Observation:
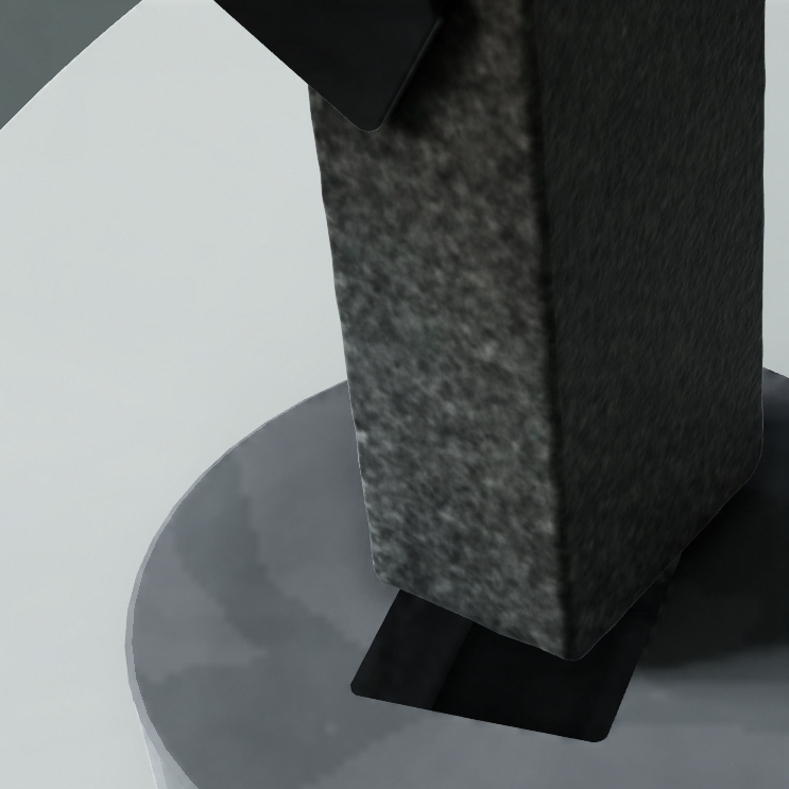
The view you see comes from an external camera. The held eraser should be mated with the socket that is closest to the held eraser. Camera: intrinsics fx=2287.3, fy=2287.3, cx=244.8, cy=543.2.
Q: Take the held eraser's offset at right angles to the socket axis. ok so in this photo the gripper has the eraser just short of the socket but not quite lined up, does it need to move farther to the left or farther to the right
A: farther to the left
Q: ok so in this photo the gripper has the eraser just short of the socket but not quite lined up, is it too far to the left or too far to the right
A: too far to the right
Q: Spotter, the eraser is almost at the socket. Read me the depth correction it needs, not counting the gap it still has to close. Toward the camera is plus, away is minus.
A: +8 mm
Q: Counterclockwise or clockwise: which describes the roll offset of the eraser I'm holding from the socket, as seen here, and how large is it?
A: Clockwise, 16°.
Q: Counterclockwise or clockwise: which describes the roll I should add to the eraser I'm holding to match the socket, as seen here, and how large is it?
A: Counterclockwise, 16°.
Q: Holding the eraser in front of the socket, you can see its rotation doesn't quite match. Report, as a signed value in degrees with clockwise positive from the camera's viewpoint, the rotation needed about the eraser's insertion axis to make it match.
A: -16 degrees
